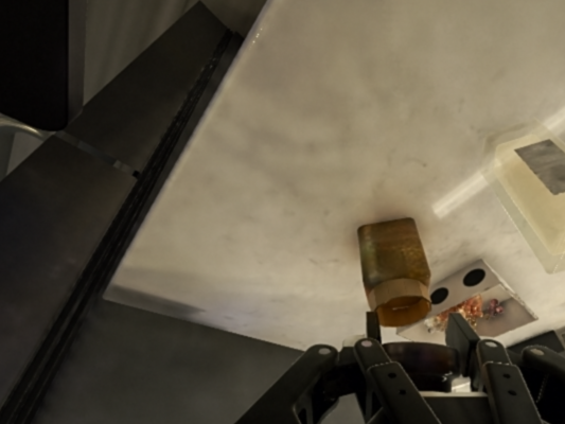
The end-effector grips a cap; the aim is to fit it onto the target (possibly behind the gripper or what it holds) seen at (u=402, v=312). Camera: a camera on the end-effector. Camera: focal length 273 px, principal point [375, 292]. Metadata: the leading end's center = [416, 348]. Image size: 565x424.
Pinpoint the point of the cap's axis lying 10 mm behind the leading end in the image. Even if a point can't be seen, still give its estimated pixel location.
[416, 366]

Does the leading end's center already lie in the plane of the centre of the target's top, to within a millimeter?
No

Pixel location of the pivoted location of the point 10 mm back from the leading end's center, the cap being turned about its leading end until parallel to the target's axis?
[420, 365]

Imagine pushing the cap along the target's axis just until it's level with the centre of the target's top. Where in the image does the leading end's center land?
[406, 307]

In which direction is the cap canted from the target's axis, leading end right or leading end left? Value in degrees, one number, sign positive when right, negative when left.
14.2

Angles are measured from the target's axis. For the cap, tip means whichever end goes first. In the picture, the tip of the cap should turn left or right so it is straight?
left

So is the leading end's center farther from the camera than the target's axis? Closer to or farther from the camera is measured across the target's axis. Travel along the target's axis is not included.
No

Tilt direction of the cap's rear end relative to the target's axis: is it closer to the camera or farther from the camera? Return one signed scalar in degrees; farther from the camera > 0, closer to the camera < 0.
11.9

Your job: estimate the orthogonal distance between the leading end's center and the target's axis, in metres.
0.0060
